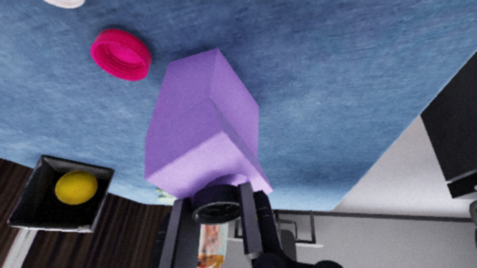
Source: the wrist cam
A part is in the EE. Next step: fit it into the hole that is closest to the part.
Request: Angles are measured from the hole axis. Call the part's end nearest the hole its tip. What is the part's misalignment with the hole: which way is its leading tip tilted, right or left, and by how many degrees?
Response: Right, 10 degrees
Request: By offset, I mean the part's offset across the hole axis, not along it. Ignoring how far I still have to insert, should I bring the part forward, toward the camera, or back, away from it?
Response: I should bring it back.
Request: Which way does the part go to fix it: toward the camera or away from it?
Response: Away from the camera, 2.8 mm.
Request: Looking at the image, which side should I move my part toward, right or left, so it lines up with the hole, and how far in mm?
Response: Right, 5.4 mm
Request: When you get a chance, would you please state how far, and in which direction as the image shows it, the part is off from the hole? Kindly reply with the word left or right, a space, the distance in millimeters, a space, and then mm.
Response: left 5.4 mm
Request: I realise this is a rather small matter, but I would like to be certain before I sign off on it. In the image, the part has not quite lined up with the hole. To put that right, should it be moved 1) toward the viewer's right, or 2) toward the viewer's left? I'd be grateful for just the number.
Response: 1
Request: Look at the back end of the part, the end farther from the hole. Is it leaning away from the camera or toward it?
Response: Away
